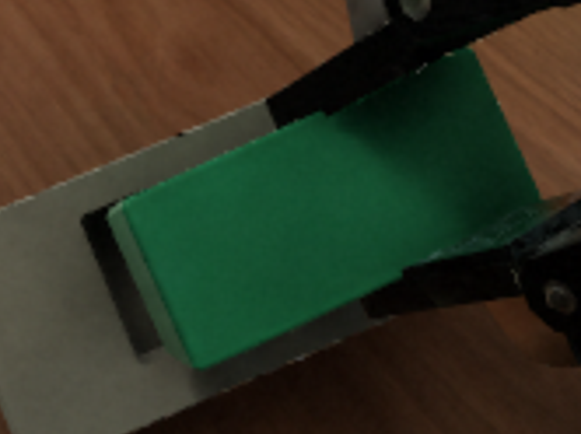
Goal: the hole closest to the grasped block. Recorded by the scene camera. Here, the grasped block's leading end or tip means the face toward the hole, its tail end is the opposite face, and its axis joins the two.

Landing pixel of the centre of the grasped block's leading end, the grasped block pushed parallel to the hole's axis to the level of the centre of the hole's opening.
(280,216)
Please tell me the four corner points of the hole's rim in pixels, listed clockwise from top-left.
(77,217), (382,89), (440,238), (140,368)
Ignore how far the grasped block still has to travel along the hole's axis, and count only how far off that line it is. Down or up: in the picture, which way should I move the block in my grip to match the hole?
down
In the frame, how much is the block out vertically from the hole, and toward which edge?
2 mm, toward the top edge
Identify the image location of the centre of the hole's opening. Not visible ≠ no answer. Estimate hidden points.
(262,227)
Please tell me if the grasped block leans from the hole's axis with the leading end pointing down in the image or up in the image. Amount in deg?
Down, 3.3 degrees
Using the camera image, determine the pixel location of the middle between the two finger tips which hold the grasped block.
(356,188)
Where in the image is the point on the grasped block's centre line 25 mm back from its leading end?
(327,206)
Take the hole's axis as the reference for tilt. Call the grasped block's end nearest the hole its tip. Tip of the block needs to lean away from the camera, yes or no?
No
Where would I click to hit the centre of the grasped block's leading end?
(286,216)
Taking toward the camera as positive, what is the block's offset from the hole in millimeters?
-3 mm
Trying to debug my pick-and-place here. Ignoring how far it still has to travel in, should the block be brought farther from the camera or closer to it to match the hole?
Closer
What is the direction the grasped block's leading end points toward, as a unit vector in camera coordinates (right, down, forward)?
[-0.05, 0.02, 1.00]
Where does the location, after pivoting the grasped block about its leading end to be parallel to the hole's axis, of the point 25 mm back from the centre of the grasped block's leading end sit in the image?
(333,216)
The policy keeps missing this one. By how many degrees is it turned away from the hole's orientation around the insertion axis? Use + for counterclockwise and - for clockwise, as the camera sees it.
1.6°
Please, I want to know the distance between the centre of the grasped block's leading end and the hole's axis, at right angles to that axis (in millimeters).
4 mm
